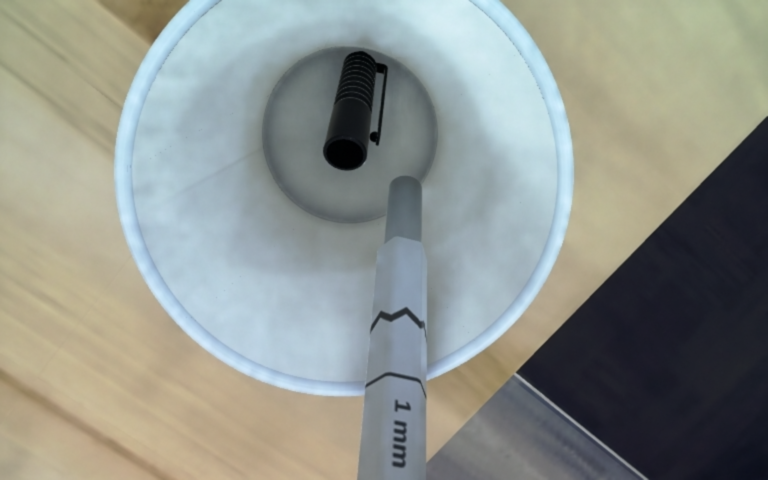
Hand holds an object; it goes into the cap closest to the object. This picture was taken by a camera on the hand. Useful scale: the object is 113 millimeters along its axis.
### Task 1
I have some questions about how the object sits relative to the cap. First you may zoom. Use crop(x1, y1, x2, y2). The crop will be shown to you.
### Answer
crop(230, 80, 500, 350)
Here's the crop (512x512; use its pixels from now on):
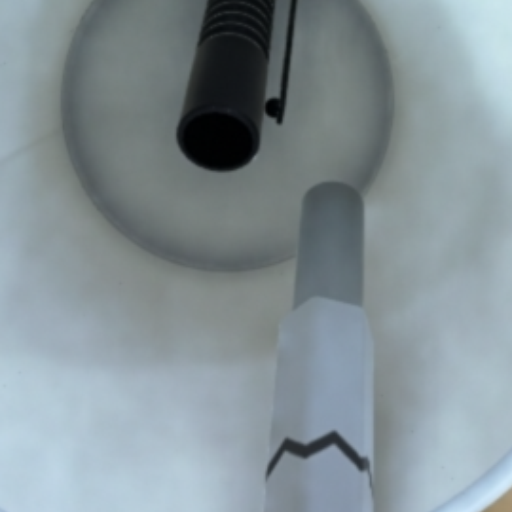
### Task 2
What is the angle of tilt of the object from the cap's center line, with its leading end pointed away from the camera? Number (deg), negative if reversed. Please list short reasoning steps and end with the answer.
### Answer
If it were straight, the object would be seen about 43° from end-on
It's seen about 34° from end-on
Its rear end leans 43 - 34 = 9° nearer to the camera, so its leading end points further from the camera
So: 9
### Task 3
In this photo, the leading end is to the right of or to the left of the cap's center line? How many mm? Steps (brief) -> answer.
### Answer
Leading end at (332, 208), cap at (217, 140)
Gap along the axis ≈ 11.8 mm
Pushed straight in, it lands at (335, 153)
Its miss has a component of 118.4 px to the right
Scale that way ≈ 6.81 px/mm
Offset = 118.4 / 6.81 = 17.4 mm
So: Right, 17.4 mm
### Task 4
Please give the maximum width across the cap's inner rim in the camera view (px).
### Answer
70 px
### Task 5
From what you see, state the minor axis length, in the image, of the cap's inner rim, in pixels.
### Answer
54 px
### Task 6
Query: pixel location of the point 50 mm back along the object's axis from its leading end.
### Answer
(319, 476)
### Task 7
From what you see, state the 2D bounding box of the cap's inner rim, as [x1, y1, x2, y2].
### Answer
[183, 112, 252, 167]
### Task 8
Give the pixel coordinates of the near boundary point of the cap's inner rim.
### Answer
(219, 112)
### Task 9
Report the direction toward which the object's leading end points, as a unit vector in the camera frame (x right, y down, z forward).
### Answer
[0.05, -0.63, 0.77]
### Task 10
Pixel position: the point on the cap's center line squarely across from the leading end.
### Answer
(208, 194)
